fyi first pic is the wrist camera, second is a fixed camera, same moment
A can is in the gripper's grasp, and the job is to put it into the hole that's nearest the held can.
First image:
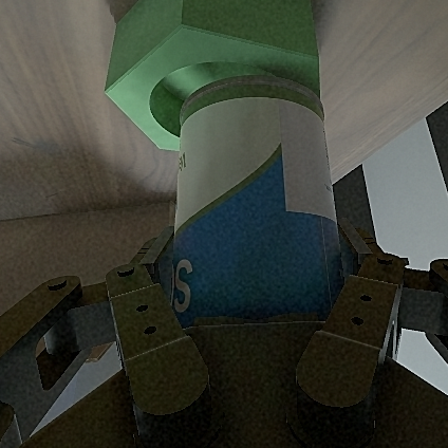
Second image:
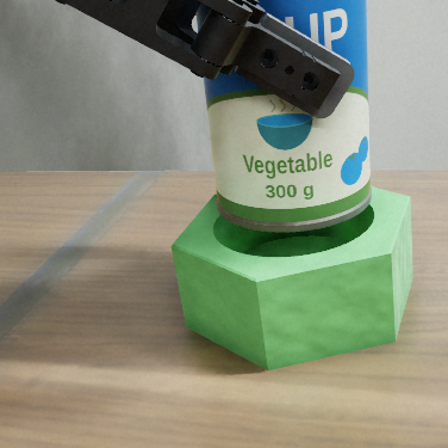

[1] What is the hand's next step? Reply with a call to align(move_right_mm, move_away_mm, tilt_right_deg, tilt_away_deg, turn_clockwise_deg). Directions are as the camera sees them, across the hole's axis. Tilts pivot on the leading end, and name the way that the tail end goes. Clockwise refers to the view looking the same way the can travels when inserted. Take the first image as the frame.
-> align(-13.1, -1.1, 0, -2, 0)
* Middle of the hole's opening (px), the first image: (224, 112)
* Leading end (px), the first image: (252, 120)
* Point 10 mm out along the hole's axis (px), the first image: (224, 130)
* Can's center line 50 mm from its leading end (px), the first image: (256, 225)
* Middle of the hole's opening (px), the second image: (292, 219)
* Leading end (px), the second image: (293, 198)
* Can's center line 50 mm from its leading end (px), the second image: (285, 83)
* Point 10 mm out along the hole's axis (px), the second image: (290, 197)
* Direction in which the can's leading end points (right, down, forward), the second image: [0.09, 0.89, 0.46]
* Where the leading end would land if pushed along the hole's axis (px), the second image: (294, 206)
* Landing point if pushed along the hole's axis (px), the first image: (252, 113)
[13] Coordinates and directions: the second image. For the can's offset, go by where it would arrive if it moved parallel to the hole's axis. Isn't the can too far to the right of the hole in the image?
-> Yes
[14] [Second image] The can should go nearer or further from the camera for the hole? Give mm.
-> Nearer, 13.1 mm.
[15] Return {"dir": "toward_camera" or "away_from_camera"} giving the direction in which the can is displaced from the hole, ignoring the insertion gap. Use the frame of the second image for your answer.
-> {"dir": "away_from_camera"}
